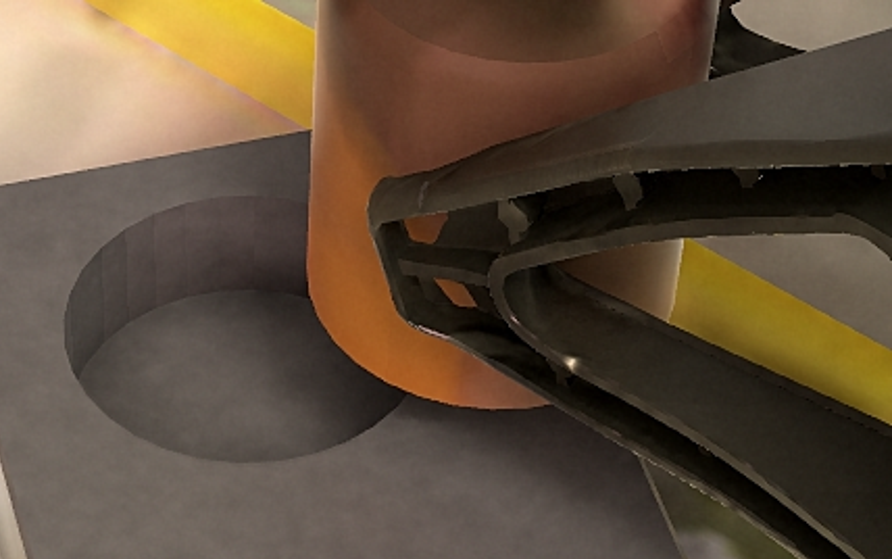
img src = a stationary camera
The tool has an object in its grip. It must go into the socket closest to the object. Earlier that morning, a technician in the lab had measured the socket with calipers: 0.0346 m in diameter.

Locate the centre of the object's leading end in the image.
(490, 274)

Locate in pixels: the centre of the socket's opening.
(246, 324)

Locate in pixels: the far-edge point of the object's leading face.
(492, 148)

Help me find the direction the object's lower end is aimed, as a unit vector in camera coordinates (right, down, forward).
[0.02, 0.66, 0.75]

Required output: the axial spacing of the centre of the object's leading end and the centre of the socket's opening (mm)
7.4 mm

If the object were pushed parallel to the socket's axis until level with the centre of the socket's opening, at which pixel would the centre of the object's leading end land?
(486, 329)

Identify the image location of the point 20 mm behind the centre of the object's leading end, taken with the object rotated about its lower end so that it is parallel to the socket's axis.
(503, 115)
